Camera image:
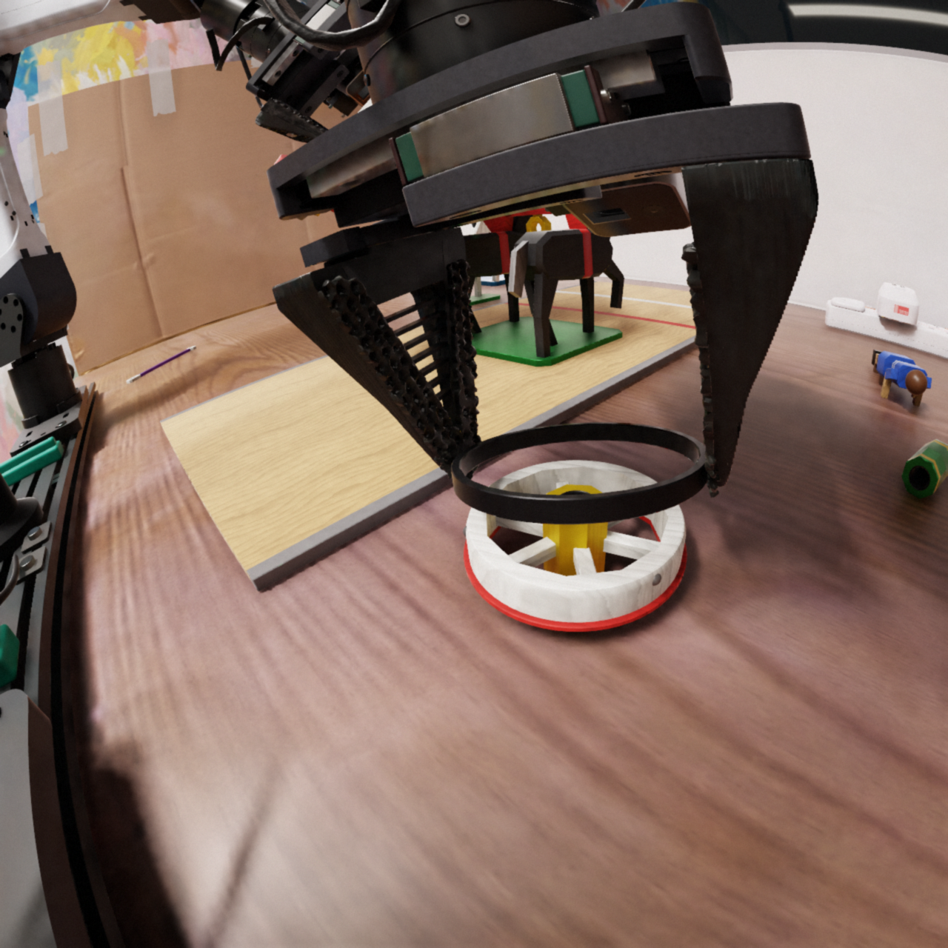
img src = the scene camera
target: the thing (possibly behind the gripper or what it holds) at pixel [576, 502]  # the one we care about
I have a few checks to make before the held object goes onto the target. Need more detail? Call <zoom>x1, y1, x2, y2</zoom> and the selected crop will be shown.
<zoom>390, 270, 760, 640</zoom>
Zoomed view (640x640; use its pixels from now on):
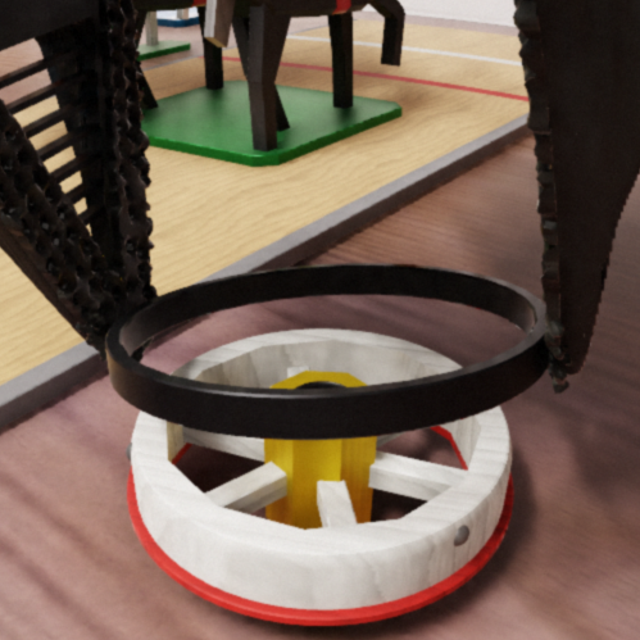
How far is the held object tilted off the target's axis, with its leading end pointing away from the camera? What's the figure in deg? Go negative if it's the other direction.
-12
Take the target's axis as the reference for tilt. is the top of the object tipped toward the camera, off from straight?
no
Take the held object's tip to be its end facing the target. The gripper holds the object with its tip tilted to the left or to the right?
The tip is tilted to the right.
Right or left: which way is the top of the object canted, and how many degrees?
Left, 3 degrees
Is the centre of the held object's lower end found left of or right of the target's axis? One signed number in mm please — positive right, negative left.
+1.0
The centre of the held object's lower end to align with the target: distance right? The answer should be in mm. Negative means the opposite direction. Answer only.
-1.0
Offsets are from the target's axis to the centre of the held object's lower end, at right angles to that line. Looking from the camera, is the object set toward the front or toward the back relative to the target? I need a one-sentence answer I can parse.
It is set toward the back.
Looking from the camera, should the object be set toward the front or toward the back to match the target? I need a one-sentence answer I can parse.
It should be set toward the front.
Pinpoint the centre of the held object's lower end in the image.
(329, 347)
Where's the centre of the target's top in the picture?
(322, 401)
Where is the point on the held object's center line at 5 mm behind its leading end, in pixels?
(327, 318)
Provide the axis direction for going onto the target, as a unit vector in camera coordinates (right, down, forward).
[0.11, 0.86, 0.50]
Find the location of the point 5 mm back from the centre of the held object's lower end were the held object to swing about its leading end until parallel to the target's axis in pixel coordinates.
(329, 321)
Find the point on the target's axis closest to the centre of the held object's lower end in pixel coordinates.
(322, 354)
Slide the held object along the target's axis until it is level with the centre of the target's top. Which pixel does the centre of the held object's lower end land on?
(328, 394)
